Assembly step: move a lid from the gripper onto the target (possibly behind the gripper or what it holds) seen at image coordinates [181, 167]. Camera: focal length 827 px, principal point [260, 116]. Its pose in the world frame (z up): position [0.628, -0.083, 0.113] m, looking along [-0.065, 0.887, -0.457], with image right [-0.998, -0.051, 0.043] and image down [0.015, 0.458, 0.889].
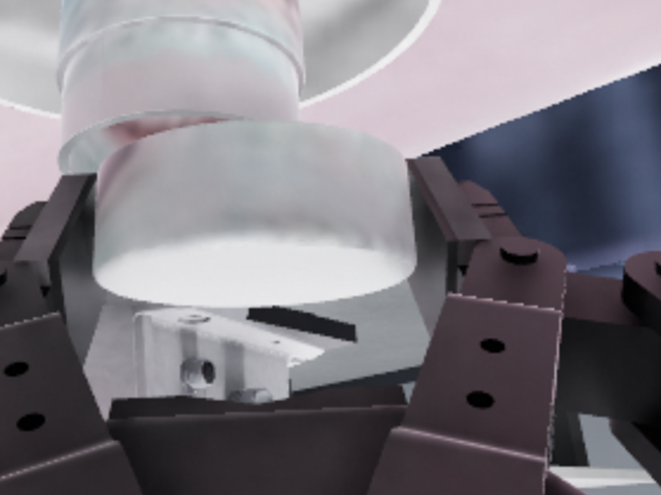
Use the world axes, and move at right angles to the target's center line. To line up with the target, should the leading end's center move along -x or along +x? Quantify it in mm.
+x, 12.9 mm
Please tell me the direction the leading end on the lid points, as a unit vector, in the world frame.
[0.00, -0.08, -1.00]
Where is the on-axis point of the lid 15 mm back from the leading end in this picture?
[255, 257]
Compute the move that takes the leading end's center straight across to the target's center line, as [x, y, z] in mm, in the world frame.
[12.9, 3.5, 0.0]
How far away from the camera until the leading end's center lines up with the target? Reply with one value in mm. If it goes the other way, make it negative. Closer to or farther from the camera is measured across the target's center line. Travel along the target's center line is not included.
3.3
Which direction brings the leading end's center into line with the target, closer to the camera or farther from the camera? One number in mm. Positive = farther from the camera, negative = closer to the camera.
3.3
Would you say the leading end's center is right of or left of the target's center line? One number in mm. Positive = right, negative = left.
13.0
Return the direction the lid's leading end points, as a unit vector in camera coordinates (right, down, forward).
[-0.03, -0.92, 0.38]
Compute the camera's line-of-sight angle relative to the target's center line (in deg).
66°
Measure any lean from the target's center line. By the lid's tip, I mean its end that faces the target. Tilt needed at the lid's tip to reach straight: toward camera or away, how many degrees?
Away, 5°
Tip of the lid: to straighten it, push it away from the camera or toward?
Away
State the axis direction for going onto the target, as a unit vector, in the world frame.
[0.00, 0.00, -1.00]
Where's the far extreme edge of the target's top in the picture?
[186, 211]
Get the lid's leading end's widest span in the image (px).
309 px
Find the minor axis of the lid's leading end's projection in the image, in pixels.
97 px
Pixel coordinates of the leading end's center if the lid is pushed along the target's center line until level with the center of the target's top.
[251, 158]
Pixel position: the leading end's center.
[252, 176]
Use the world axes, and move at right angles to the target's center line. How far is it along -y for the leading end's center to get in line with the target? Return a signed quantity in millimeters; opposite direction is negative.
-3.5
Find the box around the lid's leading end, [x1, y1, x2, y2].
[97, 118, 406, 217]
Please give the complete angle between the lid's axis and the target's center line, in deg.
5°
